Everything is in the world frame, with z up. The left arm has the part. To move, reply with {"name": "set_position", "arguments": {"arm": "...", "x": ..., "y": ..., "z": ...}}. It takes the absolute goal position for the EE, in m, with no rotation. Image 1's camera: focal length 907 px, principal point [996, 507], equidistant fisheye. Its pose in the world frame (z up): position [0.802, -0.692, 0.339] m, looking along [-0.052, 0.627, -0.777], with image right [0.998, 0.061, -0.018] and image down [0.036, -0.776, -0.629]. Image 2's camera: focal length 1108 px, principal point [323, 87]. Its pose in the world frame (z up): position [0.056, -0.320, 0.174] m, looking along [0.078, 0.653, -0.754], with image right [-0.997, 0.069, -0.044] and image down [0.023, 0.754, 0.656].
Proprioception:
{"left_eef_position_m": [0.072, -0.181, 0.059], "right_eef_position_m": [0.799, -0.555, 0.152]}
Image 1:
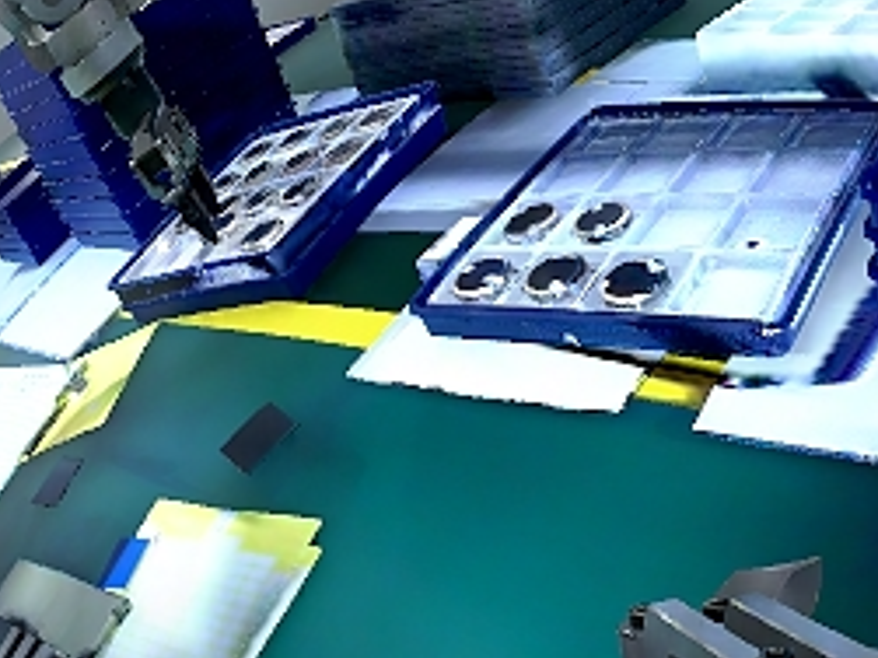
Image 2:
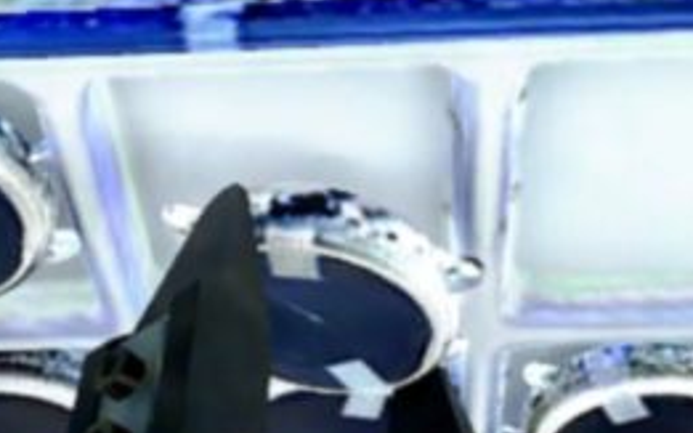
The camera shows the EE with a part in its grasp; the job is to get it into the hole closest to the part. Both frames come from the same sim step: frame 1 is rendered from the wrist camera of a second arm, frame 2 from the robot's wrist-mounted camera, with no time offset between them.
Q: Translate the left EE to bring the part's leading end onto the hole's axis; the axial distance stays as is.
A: {"name": "set_position", "arguments": {"arm": "left", "x": 0.078, "y": -0.190, "z": 0.059}}
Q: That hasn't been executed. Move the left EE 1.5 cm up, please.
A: {"name": "set_position", "arguments": {"arm": "left", "x": 0.072, "y": -0.181, "z": 0.074}}
